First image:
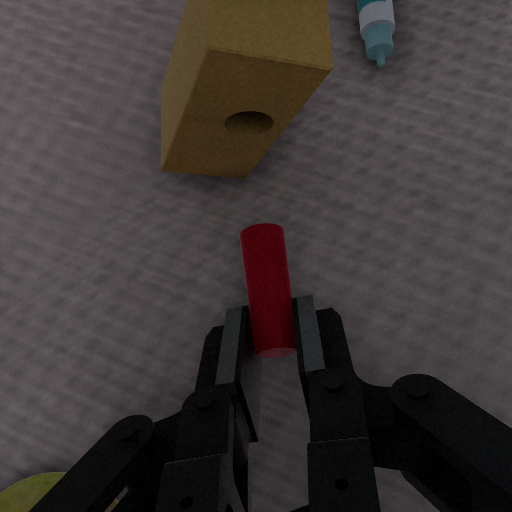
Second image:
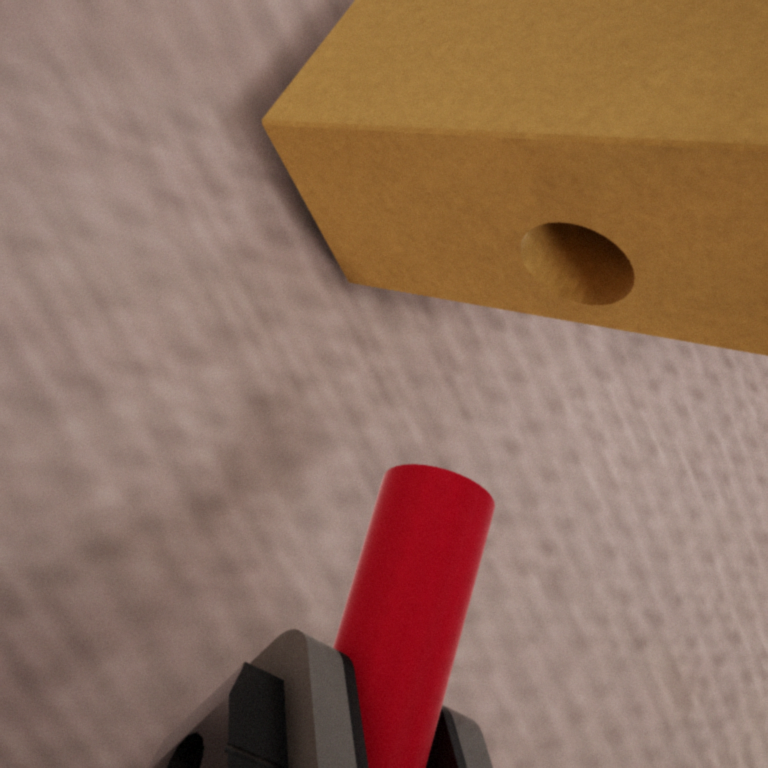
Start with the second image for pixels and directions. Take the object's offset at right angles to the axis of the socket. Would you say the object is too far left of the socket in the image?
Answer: Yes

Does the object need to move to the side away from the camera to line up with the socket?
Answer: No

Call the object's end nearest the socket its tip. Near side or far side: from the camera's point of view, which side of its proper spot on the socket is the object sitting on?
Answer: Far side

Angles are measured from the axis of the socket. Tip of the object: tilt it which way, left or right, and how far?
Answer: 10° to the right

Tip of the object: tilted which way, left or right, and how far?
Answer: 10° to the left

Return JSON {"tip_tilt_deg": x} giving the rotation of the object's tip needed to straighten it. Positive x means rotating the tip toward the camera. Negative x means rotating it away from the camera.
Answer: {"tip_tilt_deg": 5}

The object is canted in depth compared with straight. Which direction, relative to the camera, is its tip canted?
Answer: Away from the camera
